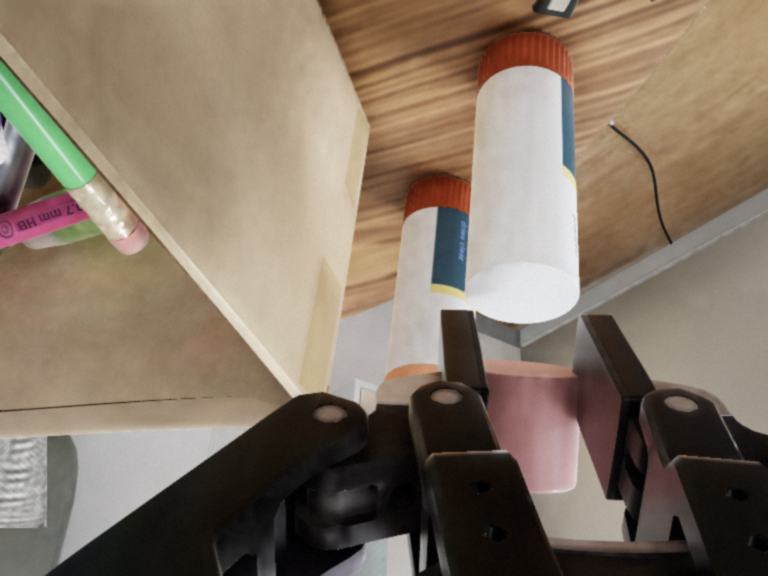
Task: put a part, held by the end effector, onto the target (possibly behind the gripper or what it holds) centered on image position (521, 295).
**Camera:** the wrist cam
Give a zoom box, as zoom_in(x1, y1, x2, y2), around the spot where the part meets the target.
zoom_in(330, 216, 690, 576)
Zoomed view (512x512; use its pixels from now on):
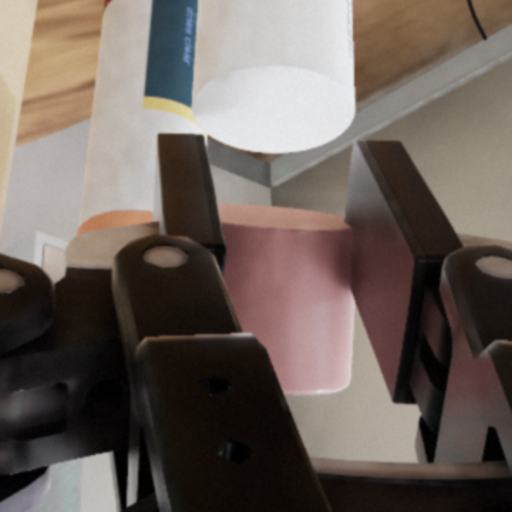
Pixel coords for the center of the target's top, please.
[272, 112]
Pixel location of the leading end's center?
[268, 215]
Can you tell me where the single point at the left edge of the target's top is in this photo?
[190, 110]
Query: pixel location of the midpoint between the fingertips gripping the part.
[271, 194]
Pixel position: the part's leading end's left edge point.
[179, 208]
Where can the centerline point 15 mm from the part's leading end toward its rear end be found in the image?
[262, 311]
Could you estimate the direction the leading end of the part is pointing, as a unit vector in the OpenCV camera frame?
[0.06, -1.00, -0.04]
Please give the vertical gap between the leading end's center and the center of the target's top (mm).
20.9 mm
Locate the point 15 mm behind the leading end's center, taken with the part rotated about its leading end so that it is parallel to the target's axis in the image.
[267, 306]
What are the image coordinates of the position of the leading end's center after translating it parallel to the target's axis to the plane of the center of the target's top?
[270, 103]
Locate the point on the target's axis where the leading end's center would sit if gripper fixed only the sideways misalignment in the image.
[270, 224]
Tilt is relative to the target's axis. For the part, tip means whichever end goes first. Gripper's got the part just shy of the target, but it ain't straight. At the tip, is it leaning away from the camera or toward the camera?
Toward
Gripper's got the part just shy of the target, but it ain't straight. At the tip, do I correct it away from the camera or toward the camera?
Away
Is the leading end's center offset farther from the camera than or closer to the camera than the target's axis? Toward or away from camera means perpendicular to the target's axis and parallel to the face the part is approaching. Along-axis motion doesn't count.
Closer
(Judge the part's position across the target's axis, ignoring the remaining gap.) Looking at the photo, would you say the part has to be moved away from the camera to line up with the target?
Yes
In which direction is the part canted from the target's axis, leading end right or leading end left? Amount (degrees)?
Right, 3°
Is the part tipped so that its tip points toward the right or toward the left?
Its tip points toward the right.
